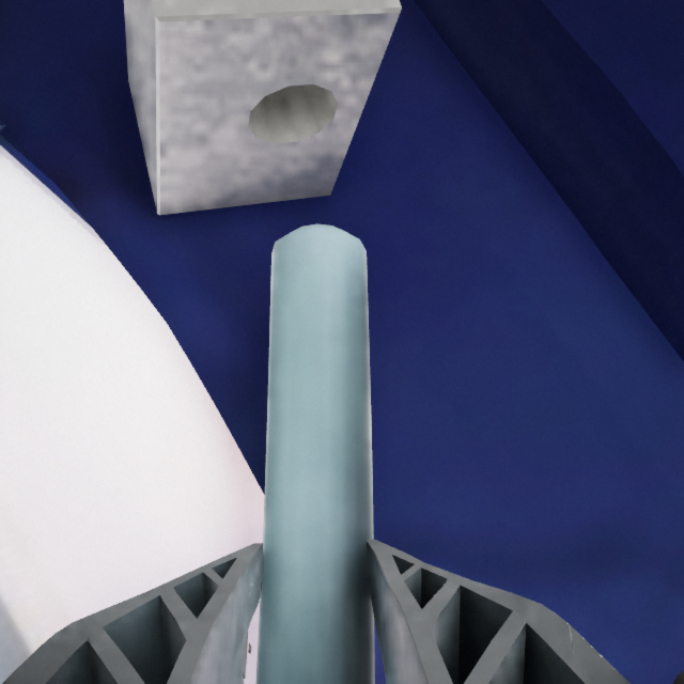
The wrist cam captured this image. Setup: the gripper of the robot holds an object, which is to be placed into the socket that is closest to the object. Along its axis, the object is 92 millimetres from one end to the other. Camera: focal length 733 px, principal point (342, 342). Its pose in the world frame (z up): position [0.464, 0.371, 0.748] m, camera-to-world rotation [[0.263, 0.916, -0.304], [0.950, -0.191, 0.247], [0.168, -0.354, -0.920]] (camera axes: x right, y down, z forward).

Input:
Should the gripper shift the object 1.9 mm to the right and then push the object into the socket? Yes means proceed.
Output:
No. Swing the object's rear end 15 degrees to the right and 6 degrees further from the camera, pivoting on its leading end. Then make that move, and slide it straight in.
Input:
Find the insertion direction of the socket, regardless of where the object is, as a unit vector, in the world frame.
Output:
[-1.00, 0.00, 0.00]
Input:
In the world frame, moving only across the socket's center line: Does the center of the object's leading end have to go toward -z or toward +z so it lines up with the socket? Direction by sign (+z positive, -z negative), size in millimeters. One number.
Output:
0.2
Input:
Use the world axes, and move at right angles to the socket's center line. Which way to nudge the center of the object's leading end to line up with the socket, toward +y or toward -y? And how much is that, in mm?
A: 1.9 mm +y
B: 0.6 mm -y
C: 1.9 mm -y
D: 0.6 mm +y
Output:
A
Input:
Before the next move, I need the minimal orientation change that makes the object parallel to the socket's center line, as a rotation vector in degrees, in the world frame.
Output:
[0, 1, 16]
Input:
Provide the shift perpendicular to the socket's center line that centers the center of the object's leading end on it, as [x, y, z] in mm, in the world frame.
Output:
[0.0, 1.9, 0.2]
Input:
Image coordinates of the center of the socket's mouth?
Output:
(293, 115)
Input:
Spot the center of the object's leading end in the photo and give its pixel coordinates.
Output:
(319, 239)
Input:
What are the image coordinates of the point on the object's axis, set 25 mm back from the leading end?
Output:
(318, 362)
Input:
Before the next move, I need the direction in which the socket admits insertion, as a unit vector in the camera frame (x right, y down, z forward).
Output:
[-0.26, -0.92, 0.30]
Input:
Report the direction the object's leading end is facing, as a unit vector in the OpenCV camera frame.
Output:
[0.00, -0.93, 0.38]
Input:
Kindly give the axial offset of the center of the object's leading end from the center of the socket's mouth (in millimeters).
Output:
28.4
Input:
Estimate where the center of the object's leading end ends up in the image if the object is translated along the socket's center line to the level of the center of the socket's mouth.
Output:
(283, 117)
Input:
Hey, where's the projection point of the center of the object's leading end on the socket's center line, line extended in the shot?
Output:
(329, 237)
